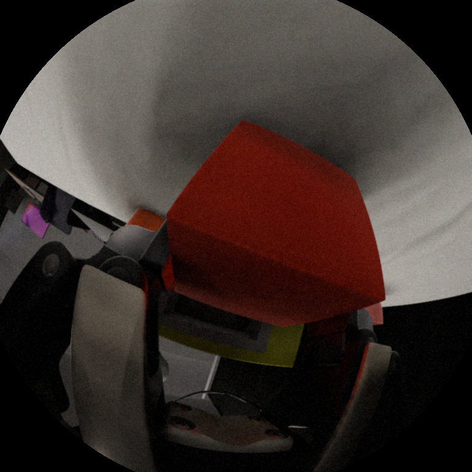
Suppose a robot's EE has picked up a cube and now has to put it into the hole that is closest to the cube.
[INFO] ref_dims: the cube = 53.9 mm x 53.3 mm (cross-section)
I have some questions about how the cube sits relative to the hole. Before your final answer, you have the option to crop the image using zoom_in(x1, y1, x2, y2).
zoom_in(60, 160, 310, 410)
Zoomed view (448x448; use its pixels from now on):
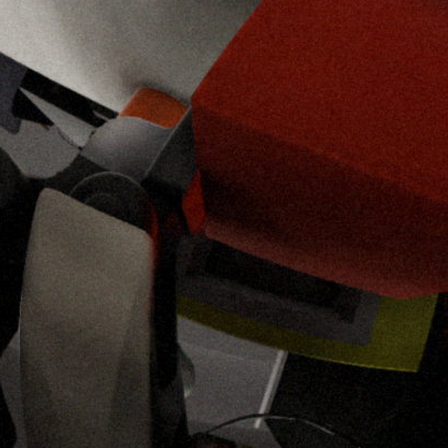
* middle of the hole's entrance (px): (294, 222)
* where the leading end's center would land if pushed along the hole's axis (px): (323, 195)
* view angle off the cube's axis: 30 deg
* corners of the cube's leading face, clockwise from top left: (276, 83), (422, 144), (402, 300), (205, 236)
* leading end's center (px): (334, 184)
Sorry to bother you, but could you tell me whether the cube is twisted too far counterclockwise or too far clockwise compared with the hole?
Clockwise
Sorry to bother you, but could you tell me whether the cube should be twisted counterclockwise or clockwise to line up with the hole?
Counterclockwise
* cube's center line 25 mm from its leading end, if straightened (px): (359, 156)
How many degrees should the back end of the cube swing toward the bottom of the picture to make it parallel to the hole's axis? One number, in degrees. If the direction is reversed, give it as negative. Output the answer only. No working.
10
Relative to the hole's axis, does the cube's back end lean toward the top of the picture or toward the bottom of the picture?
up
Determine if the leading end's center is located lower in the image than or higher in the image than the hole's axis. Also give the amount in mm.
9.5 mm higher
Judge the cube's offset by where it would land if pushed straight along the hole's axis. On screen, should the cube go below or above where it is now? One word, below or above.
below
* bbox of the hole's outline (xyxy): [185, 122, 390, 324]
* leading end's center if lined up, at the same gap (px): (299, 216)
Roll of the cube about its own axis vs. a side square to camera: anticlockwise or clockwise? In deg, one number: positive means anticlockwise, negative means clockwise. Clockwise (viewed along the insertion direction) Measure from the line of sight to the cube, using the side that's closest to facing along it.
22
